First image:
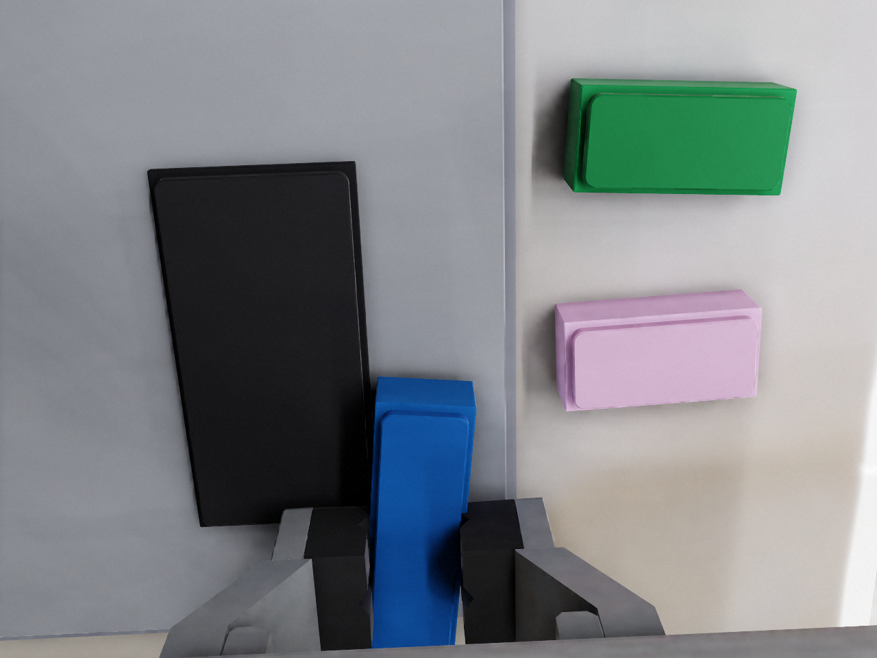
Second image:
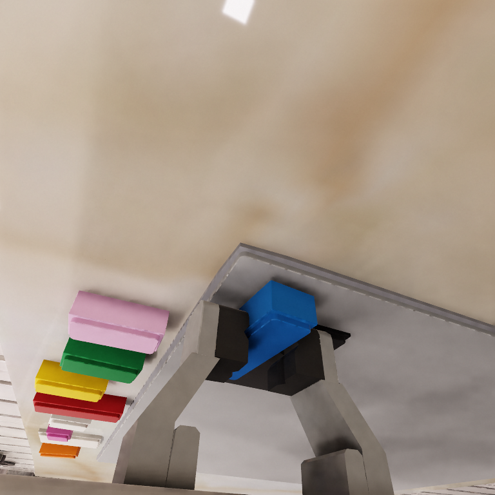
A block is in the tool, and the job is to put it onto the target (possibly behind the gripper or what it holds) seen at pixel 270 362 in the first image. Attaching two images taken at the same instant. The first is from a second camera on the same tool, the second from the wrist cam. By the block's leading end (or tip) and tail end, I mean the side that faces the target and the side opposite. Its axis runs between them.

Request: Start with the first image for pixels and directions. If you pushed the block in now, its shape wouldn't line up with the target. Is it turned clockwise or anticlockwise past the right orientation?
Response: It's turned clockwise past it.
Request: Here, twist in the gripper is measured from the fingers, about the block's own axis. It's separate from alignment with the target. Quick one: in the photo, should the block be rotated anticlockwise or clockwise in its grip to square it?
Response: It should be rotated anticlockwise in its grip.
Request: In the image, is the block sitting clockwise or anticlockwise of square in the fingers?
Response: clockwise
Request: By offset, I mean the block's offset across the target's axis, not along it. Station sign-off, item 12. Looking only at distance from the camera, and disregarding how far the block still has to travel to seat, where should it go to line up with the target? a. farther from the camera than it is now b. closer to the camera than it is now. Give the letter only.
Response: b
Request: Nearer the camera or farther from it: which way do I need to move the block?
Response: Nearer the camera.
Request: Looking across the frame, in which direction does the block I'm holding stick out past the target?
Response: To the right.
